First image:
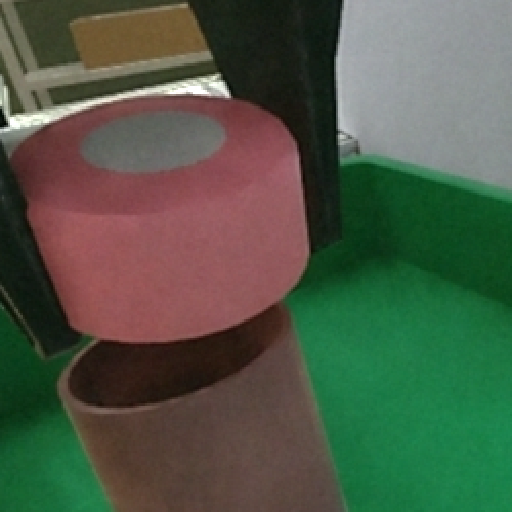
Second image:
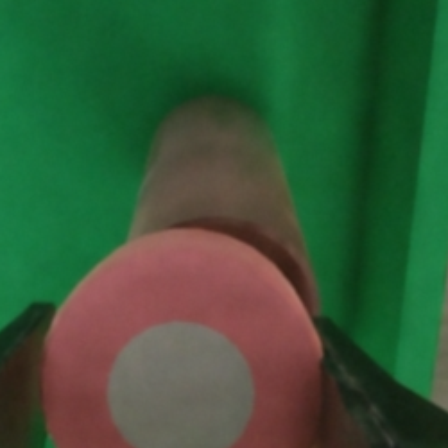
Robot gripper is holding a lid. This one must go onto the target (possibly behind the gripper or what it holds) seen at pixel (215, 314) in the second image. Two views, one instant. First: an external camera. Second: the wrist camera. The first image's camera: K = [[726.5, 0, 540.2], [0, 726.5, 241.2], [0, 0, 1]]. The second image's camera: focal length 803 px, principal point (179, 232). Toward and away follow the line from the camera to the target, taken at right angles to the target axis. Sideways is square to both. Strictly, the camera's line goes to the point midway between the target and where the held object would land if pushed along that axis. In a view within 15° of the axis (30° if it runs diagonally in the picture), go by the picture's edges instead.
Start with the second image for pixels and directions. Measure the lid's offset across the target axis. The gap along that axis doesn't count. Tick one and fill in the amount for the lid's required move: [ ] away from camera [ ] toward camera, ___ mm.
Away from camera, 1 mm
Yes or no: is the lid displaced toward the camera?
Yes
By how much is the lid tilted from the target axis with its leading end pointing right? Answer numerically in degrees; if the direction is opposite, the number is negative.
1
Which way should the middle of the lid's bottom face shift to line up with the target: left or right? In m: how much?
Right, 0.005 m
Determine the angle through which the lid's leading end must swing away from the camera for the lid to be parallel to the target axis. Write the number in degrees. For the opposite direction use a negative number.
-15
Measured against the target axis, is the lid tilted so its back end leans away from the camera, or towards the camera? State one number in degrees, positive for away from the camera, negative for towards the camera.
-15
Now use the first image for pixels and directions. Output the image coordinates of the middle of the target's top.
(180, 344)
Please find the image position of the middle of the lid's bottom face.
(184, 260)
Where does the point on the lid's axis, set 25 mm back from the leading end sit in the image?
(155, 139)
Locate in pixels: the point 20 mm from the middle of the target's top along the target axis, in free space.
(145, 251)
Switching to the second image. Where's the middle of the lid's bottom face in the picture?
(186, 351)
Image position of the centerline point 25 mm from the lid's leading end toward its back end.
(180, 393)
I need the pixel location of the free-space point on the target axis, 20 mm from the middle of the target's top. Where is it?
(216, 366)
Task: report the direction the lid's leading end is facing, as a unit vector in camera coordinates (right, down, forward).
[0.04, -0.10, 0.99]
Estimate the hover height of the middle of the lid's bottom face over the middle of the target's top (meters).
0.016 m
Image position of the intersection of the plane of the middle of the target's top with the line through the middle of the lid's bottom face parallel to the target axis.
(188, 310)
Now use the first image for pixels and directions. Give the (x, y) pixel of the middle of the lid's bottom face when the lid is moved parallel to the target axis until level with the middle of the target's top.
(209, 333)
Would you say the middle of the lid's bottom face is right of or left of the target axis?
Right
